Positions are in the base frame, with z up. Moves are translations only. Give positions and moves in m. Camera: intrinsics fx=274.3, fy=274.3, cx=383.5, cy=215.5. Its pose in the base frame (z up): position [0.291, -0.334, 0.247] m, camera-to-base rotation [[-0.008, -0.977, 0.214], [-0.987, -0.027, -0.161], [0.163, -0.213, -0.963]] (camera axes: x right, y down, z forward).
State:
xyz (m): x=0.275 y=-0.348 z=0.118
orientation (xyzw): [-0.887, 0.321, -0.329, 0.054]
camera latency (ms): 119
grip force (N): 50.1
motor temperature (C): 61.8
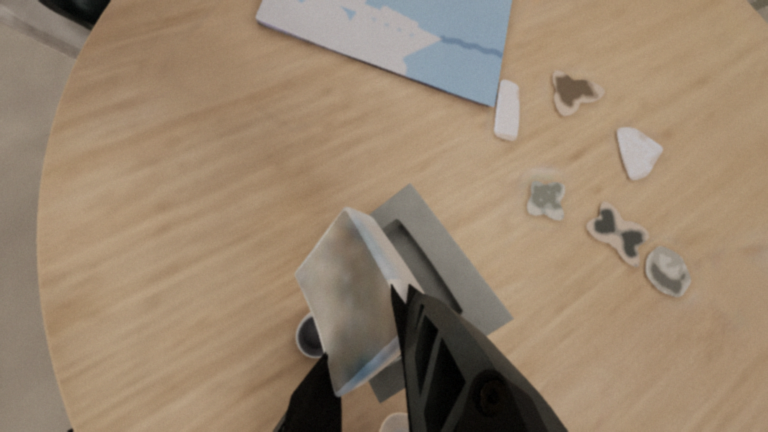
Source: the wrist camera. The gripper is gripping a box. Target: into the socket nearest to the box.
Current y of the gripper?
-0.348

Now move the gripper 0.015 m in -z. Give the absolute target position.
x=0.275 y=-0.348 z=0.103
